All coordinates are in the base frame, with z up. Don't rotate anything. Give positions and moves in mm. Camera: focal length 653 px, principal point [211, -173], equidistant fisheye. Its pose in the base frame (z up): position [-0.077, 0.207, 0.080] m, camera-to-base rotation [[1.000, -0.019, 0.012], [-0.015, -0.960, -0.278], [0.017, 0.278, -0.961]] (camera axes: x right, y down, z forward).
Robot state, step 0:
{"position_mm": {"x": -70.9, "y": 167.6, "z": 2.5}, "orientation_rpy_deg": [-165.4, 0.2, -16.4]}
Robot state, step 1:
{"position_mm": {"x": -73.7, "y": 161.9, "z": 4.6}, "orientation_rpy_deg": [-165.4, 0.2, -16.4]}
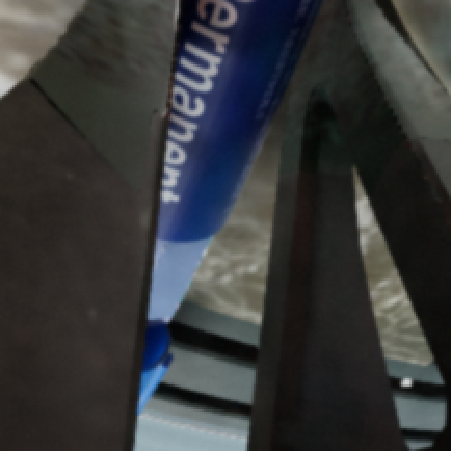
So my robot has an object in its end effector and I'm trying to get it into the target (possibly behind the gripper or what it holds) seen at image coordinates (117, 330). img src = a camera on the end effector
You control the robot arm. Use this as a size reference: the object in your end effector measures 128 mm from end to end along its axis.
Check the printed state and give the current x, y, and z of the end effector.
{"x": -73.7, "y": 161.9, "z": 4.6}

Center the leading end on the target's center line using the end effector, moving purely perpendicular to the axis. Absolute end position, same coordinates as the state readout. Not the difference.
{"x": -73.8, "y": 162.1, "z": 7.0}

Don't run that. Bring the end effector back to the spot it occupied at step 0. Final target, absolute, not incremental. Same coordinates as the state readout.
{"x": -70.9, "y": 167.6, "z": 2.5}

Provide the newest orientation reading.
[-165.4, 0.2, -16.4]

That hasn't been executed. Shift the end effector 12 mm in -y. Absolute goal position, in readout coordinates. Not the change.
{"x": -73.7, "y": 149.9, "z": 4.6}
